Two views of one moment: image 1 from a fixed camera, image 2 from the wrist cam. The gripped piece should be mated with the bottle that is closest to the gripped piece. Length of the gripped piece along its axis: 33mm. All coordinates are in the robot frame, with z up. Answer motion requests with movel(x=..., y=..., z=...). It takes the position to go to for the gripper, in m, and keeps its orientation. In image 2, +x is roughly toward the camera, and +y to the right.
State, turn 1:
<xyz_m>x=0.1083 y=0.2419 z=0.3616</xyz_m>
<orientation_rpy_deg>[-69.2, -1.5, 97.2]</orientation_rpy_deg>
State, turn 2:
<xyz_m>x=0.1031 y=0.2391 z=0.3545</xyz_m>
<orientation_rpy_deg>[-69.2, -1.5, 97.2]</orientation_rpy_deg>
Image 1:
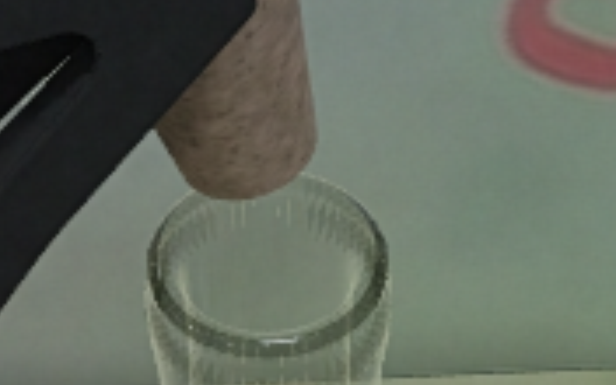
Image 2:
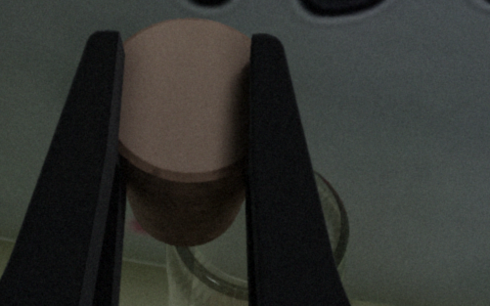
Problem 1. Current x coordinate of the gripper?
0.1031

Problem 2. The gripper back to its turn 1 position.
movel(x=0.1083, y=0.2419, z=0.3616)

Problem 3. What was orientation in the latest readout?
[-69.2, -1.5, 97.2]

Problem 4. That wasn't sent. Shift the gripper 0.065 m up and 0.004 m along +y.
movel(x=0.1031, y=0.2431, z=0.4195)
